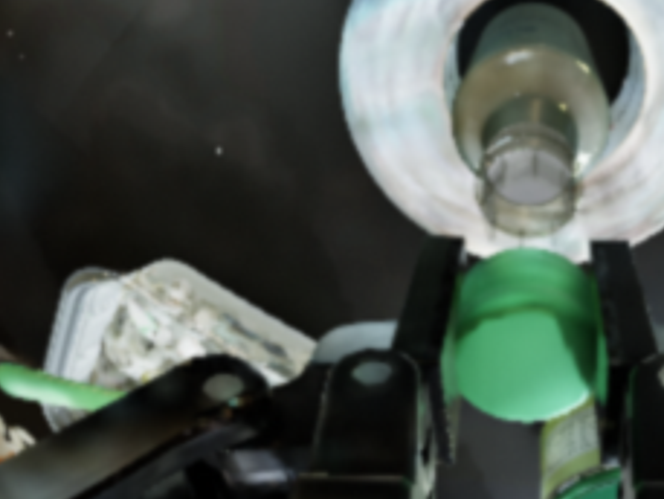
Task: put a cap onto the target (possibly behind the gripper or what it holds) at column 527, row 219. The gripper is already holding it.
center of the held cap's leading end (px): [526, 305]
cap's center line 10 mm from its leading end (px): [526, 337]
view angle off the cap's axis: 34 deg
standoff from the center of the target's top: 24.5 mm
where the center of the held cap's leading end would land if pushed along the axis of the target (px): [528, 243]
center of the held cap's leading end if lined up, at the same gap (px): [526, 278]
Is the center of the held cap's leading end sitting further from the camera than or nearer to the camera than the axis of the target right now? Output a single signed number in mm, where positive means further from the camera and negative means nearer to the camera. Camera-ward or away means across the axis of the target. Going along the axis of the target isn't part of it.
5.8
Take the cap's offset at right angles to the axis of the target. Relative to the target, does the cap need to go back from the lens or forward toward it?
Forward toward the lens, 5.8 mm.
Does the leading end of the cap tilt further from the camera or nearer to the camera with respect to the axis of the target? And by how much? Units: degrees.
nearer, 1 deg
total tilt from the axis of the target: 1 deg
